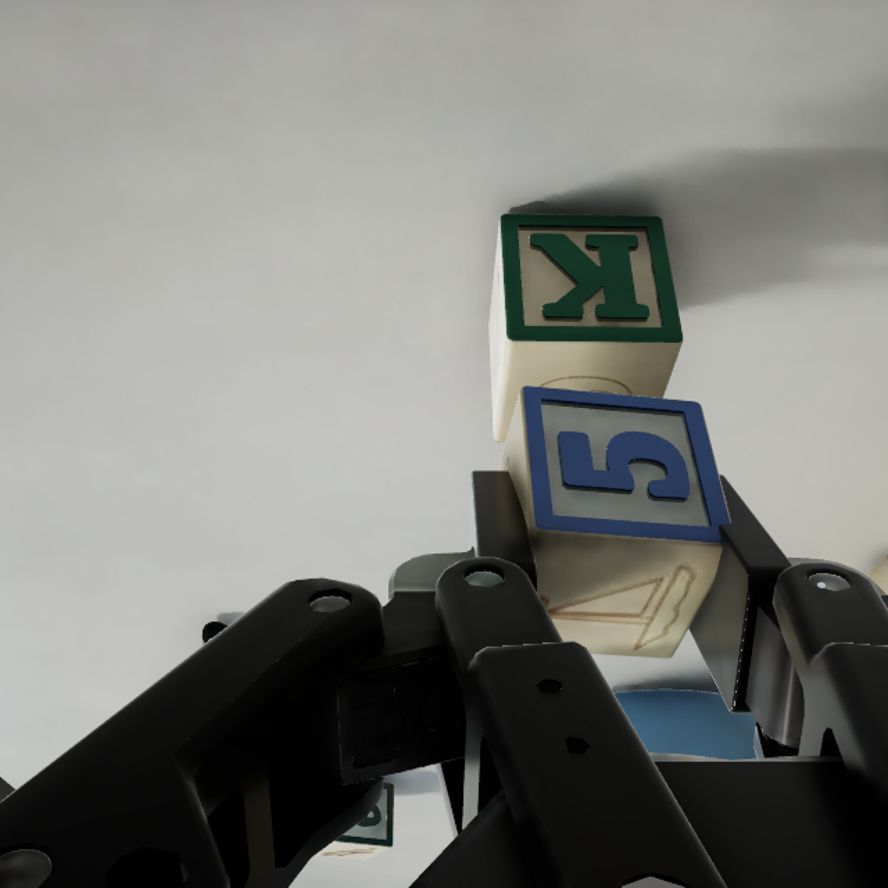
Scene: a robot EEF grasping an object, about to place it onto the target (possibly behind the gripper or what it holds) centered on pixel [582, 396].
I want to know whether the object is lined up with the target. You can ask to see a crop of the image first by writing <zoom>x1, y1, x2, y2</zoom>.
<zoom>340, 200, 830, 690</zoom>
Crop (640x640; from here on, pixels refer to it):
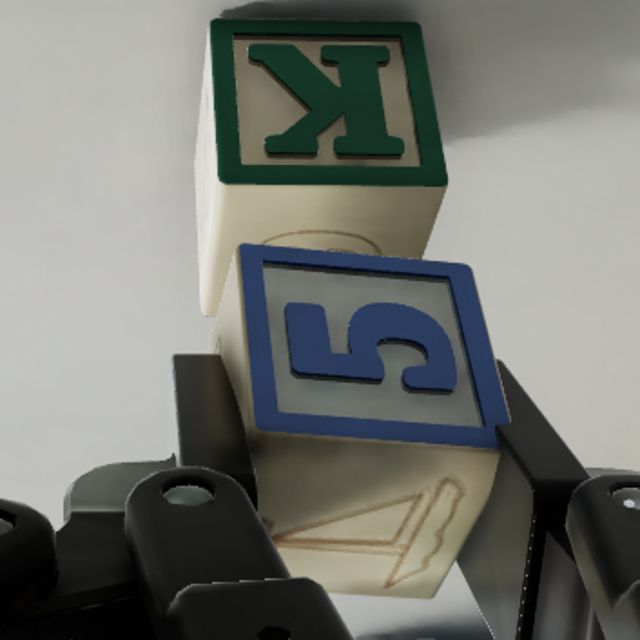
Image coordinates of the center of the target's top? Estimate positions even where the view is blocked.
[317, 256]
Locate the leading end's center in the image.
[324, 335]
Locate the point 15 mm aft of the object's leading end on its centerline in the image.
[337, 426]
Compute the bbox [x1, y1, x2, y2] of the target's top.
[199, 182, 452, 320]
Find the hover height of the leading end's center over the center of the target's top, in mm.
12.8
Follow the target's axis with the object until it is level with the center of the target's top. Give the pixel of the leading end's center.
[316, 255]
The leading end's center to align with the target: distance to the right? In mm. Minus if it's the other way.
0.1
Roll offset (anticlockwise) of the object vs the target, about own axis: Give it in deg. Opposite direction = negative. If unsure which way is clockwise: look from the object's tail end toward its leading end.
-6
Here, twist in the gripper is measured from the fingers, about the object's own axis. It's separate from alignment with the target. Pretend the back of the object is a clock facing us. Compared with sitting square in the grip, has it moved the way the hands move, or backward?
It has moved the way the hands move, 6°.
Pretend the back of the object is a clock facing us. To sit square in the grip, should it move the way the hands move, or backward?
It should move backward, 6°.
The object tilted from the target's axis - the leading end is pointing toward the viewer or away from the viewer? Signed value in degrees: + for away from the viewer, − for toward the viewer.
9
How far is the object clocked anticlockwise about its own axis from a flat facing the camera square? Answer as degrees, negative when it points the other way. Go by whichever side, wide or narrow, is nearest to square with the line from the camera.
-19
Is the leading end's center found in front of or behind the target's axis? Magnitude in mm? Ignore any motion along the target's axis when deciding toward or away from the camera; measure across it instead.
0.3 mm in front
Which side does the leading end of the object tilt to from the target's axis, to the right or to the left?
Left
